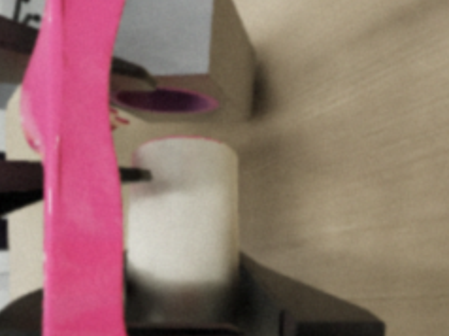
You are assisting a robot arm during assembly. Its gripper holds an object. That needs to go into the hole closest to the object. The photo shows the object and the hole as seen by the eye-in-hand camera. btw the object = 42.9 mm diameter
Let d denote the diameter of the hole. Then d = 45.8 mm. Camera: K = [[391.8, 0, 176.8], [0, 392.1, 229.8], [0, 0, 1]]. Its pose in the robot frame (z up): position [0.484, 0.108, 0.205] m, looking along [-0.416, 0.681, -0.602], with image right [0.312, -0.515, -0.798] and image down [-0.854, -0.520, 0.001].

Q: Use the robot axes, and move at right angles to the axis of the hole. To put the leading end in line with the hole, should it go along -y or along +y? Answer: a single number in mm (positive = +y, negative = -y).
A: 28.7

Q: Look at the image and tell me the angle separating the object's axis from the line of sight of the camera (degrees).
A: 67.7

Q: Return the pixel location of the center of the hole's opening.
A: (162, 101)

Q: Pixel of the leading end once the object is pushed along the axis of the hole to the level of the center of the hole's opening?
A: (188, 85)

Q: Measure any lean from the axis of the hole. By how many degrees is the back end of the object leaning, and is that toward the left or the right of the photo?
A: 2.3°, toward the right.

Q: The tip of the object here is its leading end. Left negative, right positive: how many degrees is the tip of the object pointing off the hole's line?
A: -2.3°

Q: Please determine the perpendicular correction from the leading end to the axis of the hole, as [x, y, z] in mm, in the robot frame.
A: [-13.4, 28.7, -9.0]

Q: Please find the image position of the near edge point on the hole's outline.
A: (161, 89)

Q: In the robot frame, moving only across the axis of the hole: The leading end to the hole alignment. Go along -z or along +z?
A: -z

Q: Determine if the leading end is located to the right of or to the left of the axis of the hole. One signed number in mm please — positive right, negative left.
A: 11.1

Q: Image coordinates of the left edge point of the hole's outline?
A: (115, 98)

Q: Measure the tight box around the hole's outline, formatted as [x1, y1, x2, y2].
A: [114, 88, 210, 112]

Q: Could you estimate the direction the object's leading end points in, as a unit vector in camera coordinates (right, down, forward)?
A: [0.02, -0.98, 0.20]

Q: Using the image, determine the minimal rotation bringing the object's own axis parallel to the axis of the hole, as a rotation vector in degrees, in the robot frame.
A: [3, -7, -15]

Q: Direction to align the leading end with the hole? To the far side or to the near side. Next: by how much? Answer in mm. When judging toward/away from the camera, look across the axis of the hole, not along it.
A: Unclear from this view: somewhere between 27.0 mm to the far side and 44.0 mm to the far side. A closer look or another angle would help.

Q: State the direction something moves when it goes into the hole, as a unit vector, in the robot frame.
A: [0.91, 0.42, 0.00]

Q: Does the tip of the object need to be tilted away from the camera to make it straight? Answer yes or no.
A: no

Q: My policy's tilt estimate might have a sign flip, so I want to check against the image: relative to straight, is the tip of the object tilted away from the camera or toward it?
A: The tip is tilted away from the camera.

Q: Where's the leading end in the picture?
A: (184, 156)

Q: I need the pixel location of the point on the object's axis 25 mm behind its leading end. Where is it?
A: (183, 215)

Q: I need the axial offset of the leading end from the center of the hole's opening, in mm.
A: 28.4

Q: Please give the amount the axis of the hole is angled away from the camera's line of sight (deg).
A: 77.2
